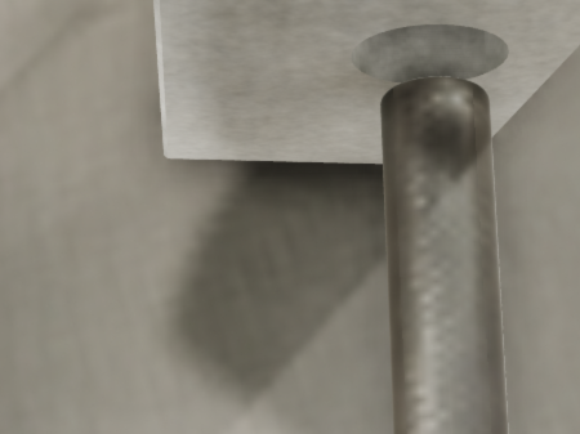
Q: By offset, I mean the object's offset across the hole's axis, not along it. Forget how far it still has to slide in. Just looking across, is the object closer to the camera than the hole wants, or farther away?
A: farther away
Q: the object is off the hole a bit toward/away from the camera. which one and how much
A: away, 3 mm
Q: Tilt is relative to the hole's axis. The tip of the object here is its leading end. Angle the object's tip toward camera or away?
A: toward
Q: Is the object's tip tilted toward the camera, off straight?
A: No.
